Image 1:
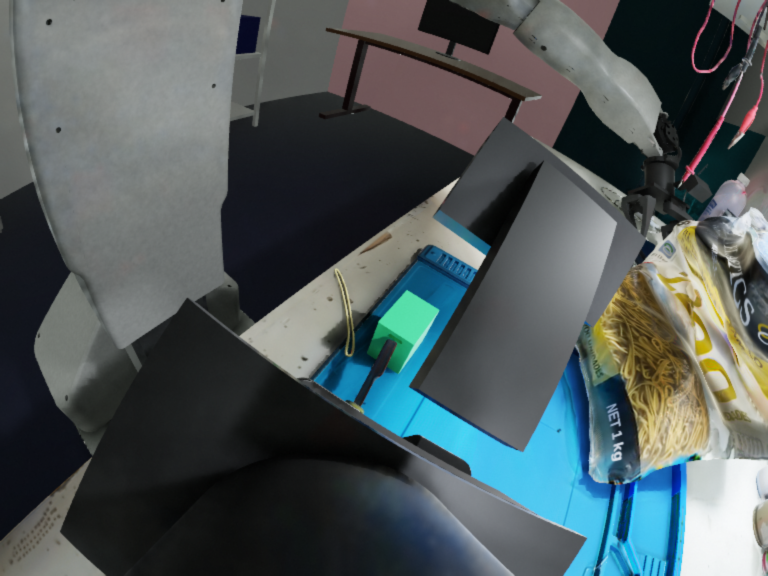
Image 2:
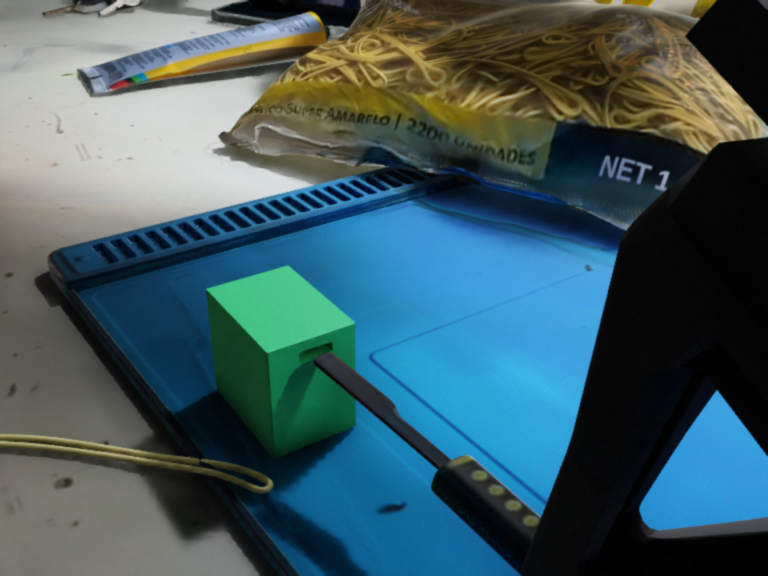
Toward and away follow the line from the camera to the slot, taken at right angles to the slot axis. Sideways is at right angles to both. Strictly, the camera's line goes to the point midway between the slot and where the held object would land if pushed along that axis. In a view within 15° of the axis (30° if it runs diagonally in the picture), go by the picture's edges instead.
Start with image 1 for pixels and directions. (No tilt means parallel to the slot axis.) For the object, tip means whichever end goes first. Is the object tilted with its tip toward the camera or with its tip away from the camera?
It's tilted 6.0° with its tip toward the camera.
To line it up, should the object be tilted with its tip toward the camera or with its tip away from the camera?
Tilt it 6.0° with its tip away from the camera.
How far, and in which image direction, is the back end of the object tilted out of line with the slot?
7.8° to the right
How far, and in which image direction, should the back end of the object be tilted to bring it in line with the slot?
7.8° to the left
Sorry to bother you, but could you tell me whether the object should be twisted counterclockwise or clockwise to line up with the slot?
Counterclockwise
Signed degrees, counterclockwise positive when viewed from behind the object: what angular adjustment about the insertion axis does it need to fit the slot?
+10.7
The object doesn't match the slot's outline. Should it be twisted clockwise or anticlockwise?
anticlockwise
